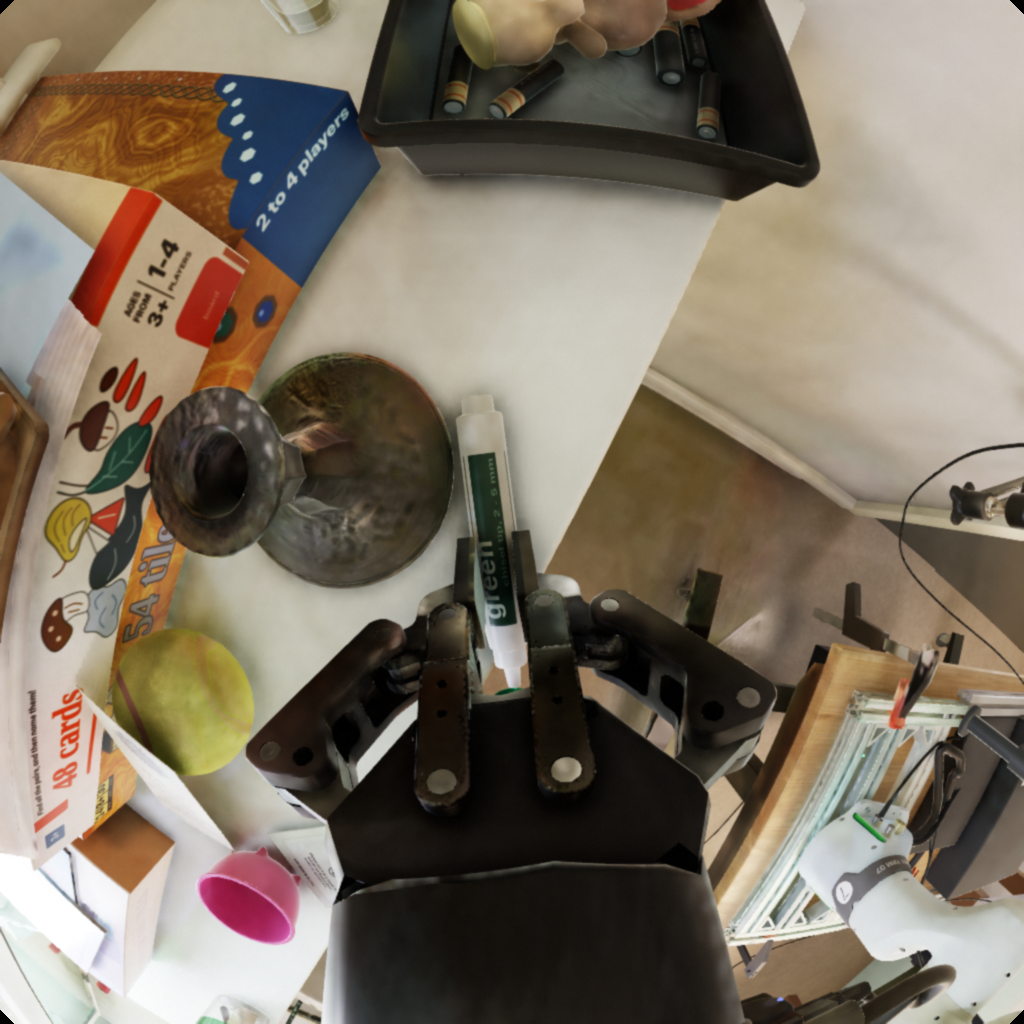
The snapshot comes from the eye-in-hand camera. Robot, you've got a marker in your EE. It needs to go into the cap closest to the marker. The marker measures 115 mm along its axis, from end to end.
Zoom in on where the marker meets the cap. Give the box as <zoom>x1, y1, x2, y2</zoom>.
<zoom>450, 630, 580, 760</zoom>
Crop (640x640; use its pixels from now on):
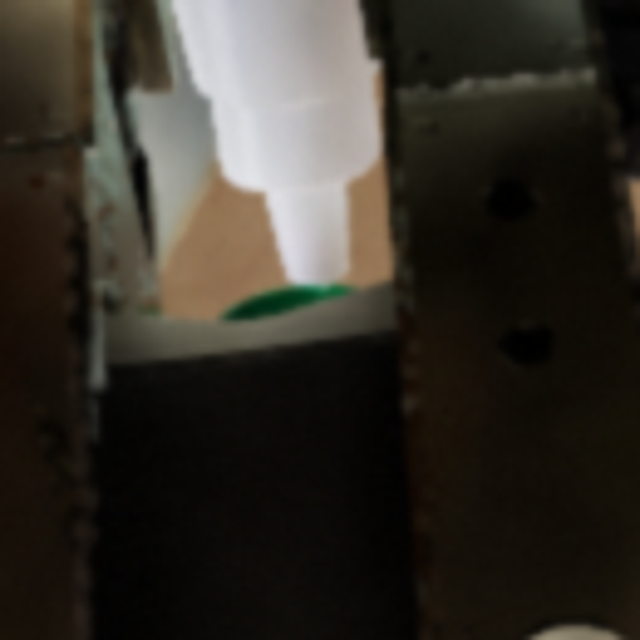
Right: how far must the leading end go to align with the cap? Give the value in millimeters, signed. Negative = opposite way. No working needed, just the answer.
-2
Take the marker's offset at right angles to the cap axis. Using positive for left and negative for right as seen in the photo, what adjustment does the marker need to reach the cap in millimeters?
+2 mm
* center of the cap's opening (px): [301, 321]
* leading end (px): [320, 293]
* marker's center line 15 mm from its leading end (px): [297, 129]
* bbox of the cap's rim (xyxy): [221, 286, 381, 358]
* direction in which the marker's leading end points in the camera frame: [0.12, 0.99, 0.11]
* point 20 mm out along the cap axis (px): [270, 97]
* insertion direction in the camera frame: [0.12, 0.99, 0.08]
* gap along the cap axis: 1 mm
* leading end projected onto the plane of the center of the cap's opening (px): [322, 306]
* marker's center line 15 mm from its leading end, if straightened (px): [298, 127]
